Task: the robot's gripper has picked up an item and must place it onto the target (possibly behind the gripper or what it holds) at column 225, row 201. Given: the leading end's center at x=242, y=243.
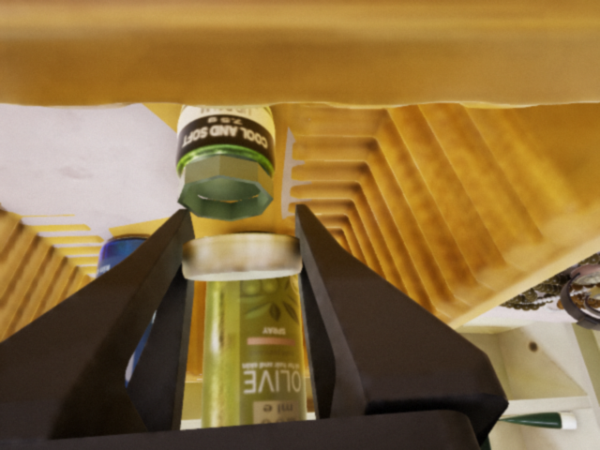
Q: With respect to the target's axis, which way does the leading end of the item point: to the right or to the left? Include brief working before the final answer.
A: Leading end at x=242, y=243
10 mm back along its center line: x=243, y=279
If it were straight, that would be at x=242, y=277
The difference has a component of 1.5 px to the right
At about 3.73 px/mm, that's 1.5 / 3.73 = 0.4 mm
Its back end leans asin(0.4 / 10) = 2° that way, so its leading end points to the left
=> left
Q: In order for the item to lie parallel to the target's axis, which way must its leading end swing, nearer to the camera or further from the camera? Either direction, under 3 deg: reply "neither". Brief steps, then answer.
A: If it were straight, the item would be seen about 68° from end-on
It's seen about 81° from end-on
Its back end leans 81 - 68 = 13° further from the camera, so its leading end points nearer to the camera
=> further
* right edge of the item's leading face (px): x=300, y=241
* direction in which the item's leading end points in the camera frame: [-0.06, -0.98, 0.19]
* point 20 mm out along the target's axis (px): x=224, y=267
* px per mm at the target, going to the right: 3.5
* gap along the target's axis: 12.9 mm
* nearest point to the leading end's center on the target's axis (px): x=224, y=242
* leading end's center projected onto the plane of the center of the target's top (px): x=242, y=202
